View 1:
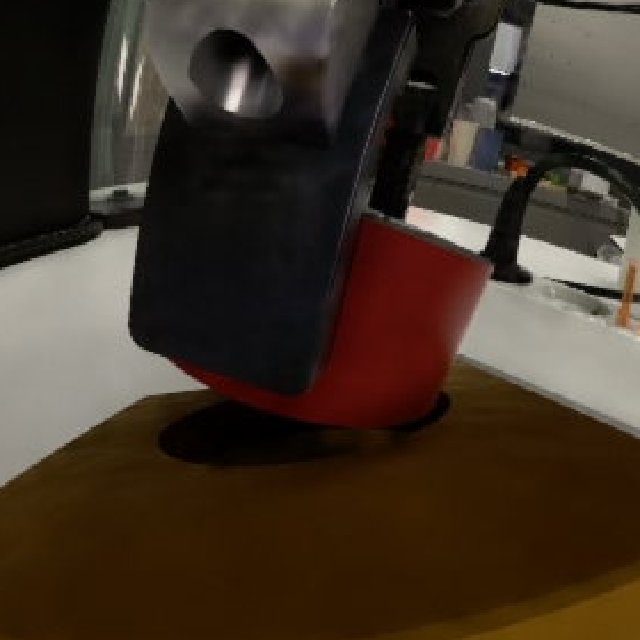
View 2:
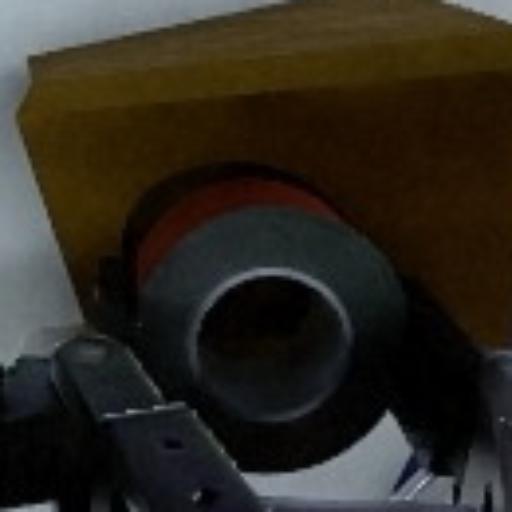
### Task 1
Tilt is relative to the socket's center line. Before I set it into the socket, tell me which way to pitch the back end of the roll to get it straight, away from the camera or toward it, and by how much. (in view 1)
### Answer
Away from the camera by 18°
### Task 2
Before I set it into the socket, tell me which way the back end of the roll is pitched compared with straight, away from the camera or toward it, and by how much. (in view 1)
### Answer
Toward the camera by 18°
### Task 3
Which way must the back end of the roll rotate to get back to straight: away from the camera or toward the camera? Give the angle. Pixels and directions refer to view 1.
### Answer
Away from the camera, 18°
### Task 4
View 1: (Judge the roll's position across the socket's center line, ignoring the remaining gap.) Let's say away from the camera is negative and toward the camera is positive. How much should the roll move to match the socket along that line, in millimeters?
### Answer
-3.2 mm
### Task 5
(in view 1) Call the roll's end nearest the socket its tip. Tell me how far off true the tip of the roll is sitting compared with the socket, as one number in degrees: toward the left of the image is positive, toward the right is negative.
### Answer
23°
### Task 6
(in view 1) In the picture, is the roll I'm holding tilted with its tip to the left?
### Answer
Yes
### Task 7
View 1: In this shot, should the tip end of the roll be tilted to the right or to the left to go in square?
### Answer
It should be tilted to the right.
